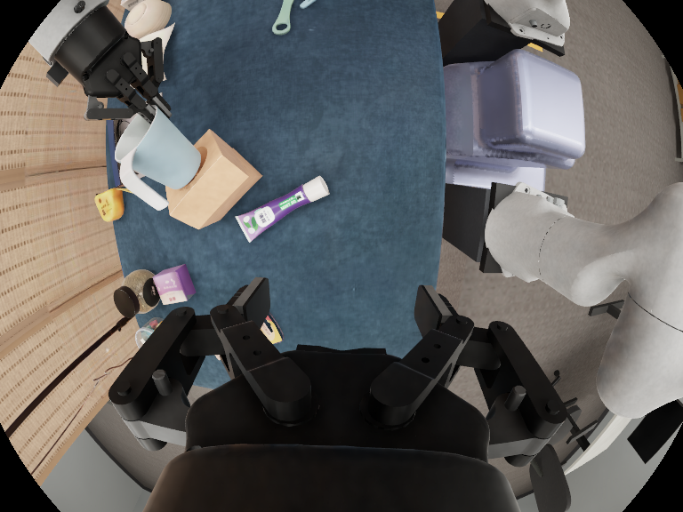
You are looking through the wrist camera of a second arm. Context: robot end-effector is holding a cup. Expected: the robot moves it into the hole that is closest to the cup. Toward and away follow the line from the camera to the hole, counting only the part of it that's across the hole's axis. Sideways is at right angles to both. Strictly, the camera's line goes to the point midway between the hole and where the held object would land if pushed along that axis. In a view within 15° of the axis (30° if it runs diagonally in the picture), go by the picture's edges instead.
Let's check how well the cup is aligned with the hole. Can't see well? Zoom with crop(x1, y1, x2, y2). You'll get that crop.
crop(100, 100, 230, 230)
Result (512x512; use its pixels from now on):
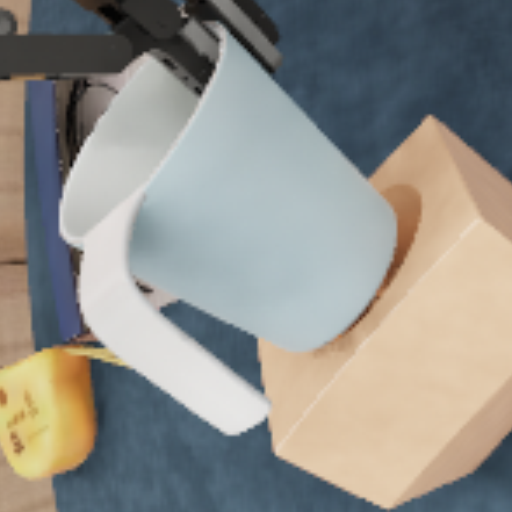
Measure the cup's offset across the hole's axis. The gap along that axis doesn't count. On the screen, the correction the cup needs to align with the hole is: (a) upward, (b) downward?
(a) upward
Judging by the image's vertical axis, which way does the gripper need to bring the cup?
Up
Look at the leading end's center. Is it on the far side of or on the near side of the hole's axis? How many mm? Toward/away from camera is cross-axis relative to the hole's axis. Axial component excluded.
Hard to tell from this view: somewhere between 13.0 mm to the near side and 1.0 mm to the far side. I'd look again from closer, or from another side.
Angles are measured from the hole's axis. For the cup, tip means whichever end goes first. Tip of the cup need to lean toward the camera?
Yes
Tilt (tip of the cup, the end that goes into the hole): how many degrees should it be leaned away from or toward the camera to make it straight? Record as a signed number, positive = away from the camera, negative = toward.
-9°
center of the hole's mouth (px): (357, 262)
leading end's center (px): (333, 274)
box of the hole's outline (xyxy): [298, 183, 422, 346]
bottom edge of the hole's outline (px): (305, 342)
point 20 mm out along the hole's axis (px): (319, 236)
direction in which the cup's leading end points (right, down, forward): [0.21, 0.23, 0.95]
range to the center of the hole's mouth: 41.1 cm
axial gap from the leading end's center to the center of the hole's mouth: 8.3 mm
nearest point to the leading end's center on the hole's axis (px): (341, 251)
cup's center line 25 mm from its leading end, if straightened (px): (283, 240)
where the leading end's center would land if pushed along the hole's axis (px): (349, 284)
